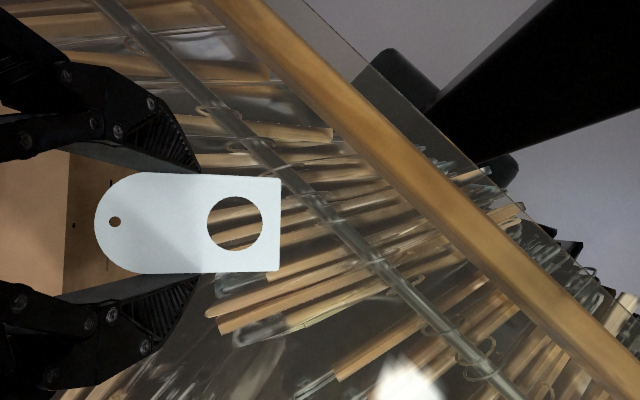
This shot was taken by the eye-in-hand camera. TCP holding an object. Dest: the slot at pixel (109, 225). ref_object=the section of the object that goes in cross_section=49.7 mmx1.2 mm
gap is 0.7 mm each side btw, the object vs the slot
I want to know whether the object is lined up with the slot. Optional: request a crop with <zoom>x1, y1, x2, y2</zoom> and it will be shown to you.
<zoom>0, 0, 390, 390</zoom>
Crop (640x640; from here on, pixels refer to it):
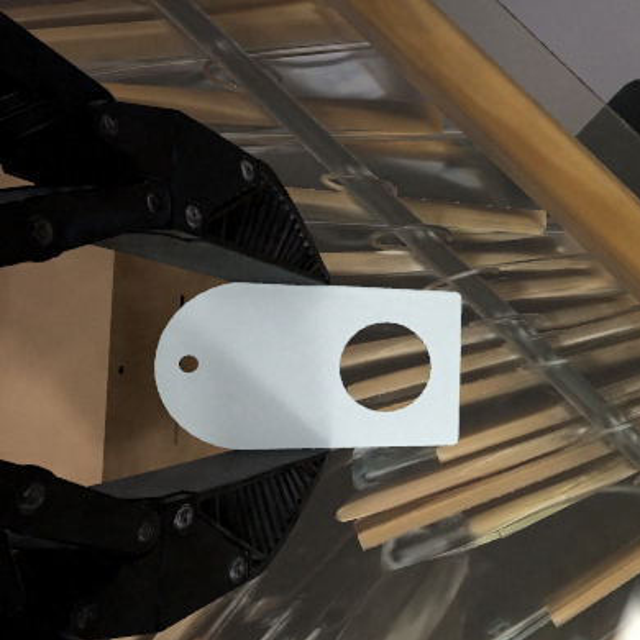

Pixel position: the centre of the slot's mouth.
(179, 369)

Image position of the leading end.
(155, 363)

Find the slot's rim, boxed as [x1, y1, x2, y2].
[173, 294, 184, 446]

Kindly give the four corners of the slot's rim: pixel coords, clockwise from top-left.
(180, 294), (184, 295), (177, 445), (173, 446)

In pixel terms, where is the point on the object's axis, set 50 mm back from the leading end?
(337, 366)

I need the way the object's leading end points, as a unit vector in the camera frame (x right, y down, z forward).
[-0.96, -0.03, -0.29]

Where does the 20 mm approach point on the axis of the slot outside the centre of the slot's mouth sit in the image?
(240, 370)

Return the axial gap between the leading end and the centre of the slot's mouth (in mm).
8.7 mm

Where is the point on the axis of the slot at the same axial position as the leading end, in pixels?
(205, 369)

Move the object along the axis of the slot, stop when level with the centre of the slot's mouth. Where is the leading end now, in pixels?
(123, 363)

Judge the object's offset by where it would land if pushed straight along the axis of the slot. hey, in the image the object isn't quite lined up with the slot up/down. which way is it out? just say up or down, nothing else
up

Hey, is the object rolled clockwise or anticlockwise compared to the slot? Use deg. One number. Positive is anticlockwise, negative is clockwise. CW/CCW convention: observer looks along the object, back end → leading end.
0.1

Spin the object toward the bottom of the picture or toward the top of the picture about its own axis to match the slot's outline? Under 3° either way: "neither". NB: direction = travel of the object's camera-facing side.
neither

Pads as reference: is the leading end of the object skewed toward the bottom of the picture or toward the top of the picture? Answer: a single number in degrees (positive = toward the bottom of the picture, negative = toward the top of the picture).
-0.9

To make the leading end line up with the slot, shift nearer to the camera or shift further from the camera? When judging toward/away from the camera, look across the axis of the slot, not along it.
Further

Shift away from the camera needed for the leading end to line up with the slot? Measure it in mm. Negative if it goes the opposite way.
32.7

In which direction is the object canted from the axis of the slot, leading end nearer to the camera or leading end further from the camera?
Nearer

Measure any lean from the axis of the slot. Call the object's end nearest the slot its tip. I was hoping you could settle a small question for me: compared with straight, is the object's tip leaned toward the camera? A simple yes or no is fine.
Yes

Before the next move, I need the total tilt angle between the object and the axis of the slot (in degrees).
13.2°
